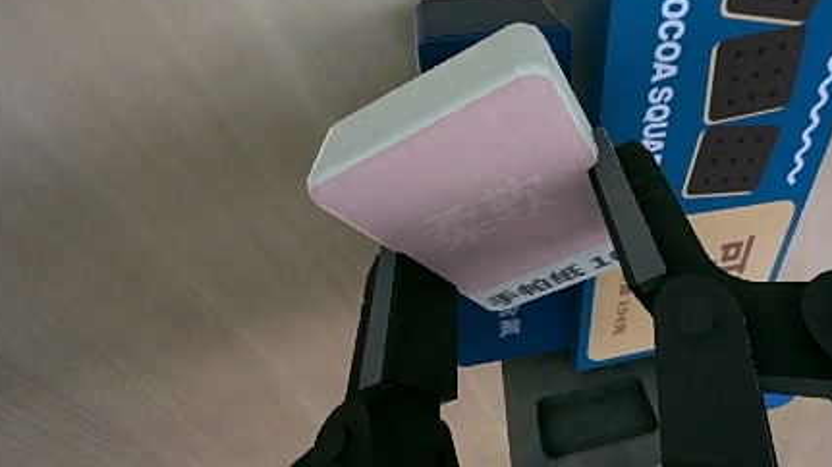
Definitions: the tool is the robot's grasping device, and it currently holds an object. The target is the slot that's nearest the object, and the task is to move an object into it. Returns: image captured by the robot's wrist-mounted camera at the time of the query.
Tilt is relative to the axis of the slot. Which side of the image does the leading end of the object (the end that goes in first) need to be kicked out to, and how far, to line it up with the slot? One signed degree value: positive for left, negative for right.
21°
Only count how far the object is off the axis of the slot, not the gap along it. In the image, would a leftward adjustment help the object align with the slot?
No
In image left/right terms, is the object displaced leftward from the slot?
Yes
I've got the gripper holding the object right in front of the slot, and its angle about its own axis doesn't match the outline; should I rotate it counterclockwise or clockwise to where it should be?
Rotate it 5° counterclockwise.
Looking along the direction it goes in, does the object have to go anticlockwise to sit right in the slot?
Yes
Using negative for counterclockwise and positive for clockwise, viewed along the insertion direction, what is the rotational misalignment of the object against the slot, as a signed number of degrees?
+5°
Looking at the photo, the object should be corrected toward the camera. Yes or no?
No
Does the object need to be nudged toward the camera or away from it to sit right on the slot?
Away from it
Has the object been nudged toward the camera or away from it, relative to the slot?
Toward it
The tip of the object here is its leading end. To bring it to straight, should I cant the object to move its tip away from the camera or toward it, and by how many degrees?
Tip toward the camera, 15°
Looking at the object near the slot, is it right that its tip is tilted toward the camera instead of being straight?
No
